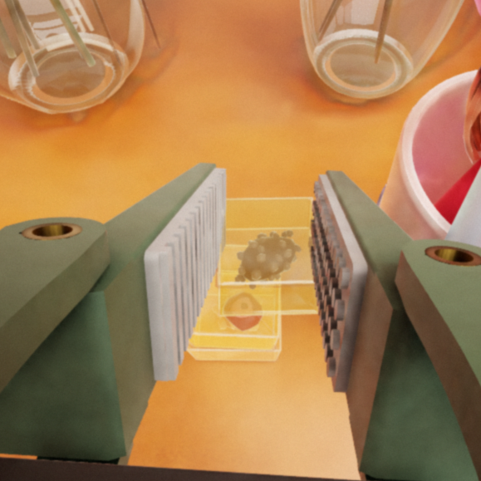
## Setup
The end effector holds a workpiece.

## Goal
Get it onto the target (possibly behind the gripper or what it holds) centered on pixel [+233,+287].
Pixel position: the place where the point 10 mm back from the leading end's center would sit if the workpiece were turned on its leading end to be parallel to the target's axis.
(267, 252)
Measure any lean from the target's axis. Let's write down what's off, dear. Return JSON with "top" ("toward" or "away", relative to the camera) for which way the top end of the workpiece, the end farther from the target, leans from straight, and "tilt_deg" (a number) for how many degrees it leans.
{"top": "away", "tilt_deg": 4}
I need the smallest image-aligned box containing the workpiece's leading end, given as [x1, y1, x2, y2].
[217, 227, 320, 317]
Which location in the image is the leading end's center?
(267, 269)
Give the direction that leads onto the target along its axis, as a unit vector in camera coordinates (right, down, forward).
[-0.02, 0.41, 0.91]
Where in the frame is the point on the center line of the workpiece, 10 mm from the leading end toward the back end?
(267, 250)
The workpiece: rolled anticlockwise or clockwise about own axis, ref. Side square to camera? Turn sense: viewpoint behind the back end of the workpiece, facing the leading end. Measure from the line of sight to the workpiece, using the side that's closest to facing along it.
Anticlockwise
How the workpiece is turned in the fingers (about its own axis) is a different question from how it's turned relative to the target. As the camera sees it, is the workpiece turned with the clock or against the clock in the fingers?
against
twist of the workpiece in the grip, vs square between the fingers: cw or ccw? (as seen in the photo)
ccw
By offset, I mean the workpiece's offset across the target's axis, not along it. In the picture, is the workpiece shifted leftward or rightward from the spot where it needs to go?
It's shifted rightward.
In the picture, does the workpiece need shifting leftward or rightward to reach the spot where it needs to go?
It needs shifting leftward.
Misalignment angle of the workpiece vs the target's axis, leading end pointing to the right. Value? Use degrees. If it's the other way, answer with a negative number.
0
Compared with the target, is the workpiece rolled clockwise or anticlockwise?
Anticlockwise
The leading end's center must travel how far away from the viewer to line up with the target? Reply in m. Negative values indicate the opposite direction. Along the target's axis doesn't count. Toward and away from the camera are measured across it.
-0.0033
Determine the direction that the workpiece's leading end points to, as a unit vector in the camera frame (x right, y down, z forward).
[-0.02, 0.48, 0.88]
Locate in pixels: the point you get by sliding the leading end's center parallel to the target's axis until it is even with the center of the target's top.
(266, 276)
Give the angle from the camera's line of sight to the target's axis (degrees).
27
